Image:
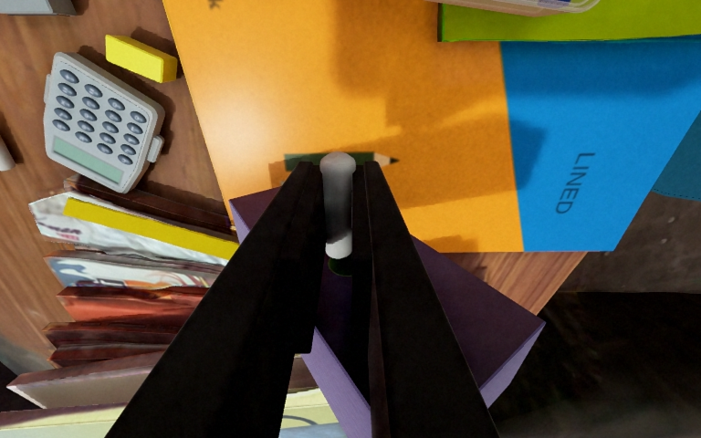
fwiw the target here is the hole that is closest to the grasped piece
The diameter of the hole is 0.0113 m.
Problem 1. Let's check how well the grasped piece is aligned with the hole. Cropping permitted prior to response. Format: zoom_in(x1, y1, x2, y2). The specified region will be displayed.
zoom_in(230, 160, 410, 340)
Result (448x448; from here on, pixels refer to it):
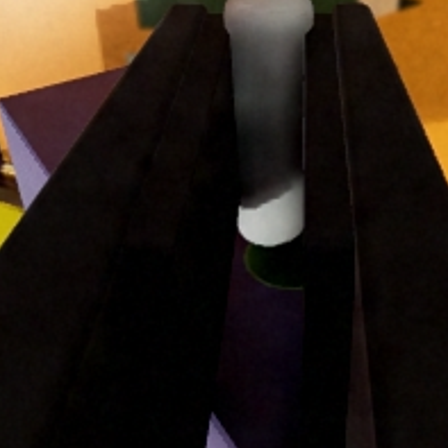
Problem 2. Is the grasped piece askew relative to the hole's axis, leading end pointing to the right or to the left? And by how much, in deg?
Left, 0.8 degrees
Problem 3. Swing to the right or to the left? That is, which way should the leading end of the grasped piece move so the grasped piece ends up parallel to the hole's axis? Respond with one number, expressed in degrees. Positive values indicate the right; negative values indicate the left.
+0.8
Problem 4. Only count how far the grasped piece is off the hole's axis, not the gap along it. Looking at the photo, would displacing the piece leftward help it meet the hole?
No
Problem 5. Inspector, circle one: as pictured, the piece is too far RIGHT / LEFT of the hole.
Left
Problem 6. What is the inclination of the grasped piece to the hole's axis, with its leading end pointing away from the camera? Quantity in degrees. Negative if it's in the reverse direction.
+1.5
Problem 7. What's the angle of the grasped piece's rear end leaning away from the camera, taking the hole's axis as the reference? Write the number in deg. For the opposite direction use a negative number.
-1.5
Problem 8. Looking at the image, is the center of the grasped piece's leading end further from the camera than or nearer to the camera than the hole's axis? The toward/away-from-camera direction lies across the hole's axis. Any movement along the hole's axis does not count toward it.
Further
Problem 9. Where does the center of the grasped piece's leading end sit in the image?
(271, 231)
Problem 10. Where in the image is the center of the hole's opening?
(292, 255)
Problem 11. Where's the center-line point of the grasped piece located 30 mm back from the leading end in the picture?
(269, 8)
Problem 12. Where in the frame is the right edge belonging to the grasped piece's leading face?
(303, 231)
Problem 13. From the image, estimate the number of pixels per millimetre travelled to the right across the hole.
7.9
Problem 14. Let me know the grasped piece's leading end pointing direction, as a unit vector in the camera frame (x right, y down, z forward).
[-0.02, 0.84, 0.55]
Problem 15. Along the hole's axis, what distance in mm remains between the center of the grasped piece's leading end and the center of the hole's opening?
3 mm
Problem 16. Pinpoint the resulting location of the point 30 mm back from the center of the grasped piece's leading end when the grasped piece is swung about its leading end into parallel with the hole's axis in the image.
(265, 5)
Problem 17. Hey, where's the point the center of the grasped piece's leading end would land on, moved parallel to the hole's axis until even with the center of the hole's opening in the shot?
(271, 248)
